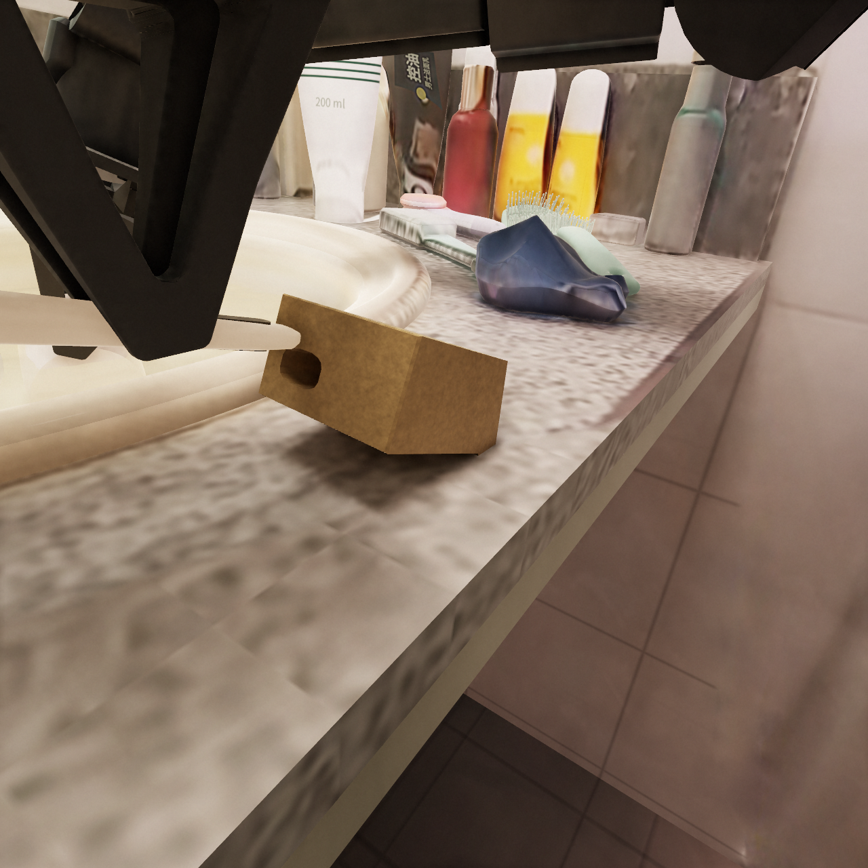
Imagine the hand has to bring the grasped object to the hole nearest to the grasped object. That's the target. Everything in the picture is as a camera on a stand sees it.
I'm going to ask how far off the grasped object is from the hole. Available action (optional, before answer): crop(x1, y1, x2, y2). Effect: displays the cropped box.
crop(190, 280, 370, 460)
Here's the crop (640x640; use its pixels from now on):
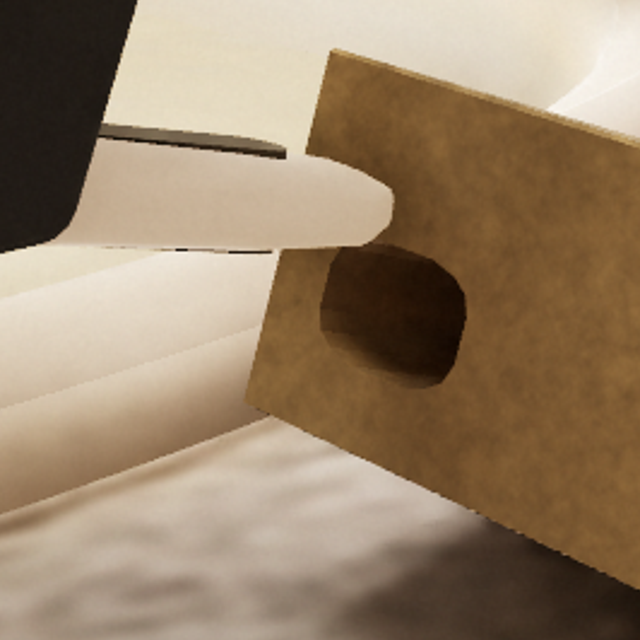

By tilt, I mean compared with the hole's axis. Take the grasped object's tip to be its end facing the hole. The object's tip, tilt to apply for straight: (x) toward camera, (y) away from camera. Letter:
y

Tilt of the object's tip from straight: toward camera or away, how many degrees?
Toward, 5°

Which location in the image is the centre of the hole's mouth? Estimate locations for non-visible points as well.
(390, 313)

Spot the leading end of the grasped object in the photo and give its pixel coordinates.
(375, 203)

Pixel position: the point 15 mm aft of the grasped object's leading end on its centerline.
(179, 190)

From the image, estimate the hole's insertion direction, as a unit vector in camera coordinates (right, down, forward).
[0.56, 0.02, 0.83]

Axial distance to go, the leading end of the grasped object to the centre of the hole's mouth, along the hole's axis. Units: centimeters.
0.25 cm

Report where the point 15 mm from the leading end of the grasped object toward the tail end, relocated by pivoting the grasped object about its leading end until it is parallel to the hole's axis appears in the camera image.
(194, 164)

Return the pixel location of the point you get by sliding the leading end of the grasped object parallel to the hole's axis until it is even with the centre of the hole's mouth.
(401, 209)
